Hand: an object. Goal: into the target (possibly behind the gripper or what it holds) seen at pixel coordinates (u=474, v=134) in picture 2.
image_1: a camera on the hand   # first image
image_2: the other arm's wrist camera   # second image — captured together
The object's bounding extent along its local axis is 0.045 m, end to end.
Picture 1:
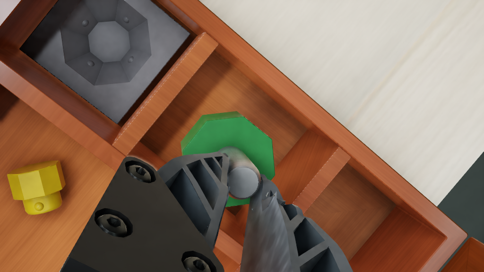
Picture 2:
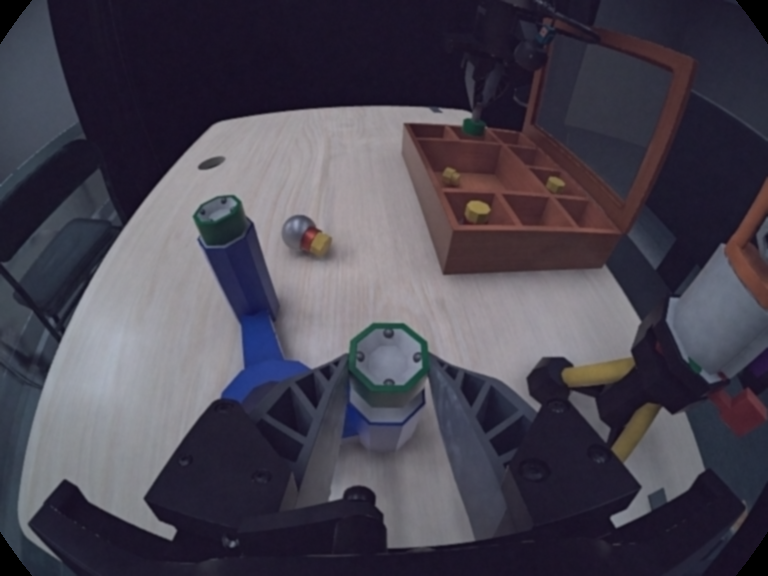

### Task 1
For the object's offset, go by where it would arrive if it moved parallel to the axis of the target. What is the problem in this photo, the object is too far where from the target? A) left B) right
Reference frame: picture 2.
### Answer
A
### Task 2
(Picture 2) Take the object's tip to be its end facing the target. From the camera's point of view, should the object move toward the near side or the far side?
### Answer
Toward the far side.
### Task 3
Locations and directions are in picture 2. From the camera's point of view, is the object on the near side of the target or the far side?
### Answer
The near side.
